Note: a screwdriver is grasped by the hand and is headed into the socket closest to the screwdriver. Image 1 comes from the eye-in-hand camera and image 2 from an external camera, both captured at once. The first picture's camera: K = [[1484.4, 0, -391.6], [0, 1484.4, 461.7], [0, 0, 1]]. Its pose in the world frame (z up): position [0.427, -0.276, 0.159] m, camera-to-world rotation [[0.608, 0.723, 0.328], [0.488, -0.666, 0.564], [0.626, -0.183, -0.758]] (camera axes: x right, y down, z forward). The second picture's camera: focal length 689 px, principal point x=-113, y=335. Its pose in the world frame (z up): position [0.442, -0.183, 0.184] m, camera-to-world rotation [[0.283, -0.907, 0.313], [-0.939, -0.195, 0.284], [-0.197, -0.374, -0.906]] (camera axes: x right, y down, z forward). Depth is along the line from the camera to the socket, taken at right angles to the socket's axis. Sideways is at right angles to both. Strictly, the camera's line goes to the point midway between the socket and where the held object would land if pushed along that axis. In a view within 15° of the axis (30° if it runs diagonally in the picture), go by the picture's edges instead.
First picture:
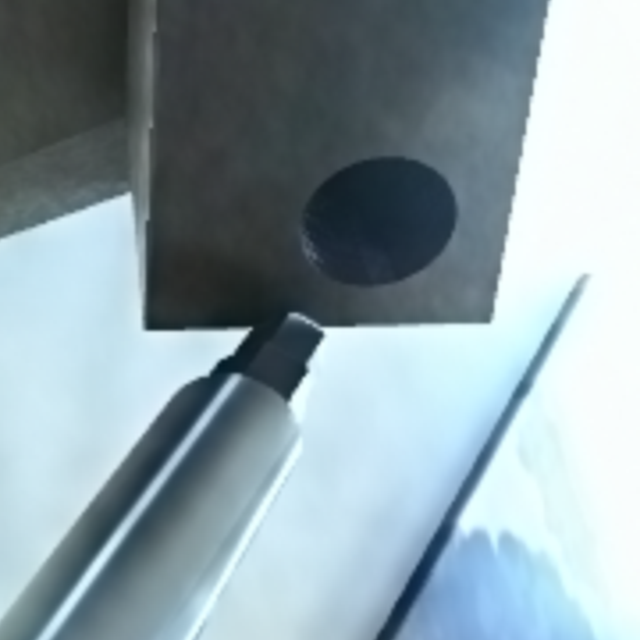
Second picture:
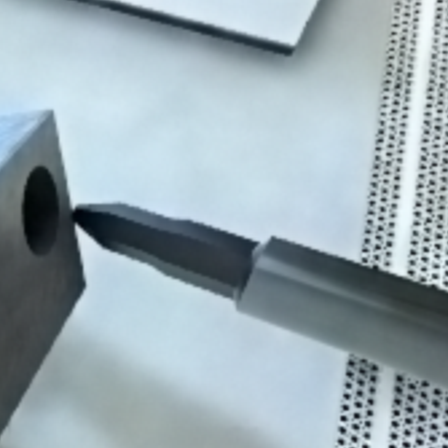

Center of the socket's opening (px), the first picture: x=377, y=223
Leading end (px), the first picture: x=301, y=326
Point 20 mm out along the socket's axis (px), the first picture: x=429, y=362
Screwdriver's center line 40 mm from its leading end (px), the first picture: x=146, y=559
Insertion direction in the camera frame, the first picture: [0.24, -0.56, 0.79]
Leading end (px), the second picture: x=74, y=212
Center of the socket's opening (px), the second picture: x=41, y=212
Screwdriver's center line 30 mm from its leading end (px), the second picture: x=337, y=303
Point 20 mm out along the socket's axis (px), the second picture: x=235, y=202
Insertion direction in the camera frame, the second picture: [-0.81, -0.05, 0.58]
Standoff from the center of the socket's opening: 0.4 mm
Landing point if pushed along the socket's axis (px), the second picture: x=71, y=212
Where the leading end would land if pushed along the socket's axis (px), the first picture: x=301, y=323
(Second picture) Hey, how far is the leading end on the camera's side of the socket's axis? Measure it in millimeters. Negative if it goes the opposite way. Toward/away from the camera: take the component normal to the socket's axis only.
-9.4
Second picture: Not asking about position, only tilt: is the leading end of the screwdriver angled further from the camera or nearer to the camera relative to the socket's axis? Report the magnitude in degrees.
Nearer, 1°
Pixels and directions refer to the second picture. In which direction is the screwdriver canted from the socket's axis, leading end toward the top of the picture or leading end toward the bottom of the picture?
Up
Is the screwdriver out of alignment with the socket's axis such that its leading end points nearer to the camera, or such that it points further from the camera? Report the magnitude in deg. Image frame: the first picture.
Further, 15°
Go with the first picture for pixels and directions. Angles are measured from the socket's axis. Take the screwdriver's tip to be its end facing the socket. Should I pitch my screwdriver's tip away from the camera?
No.
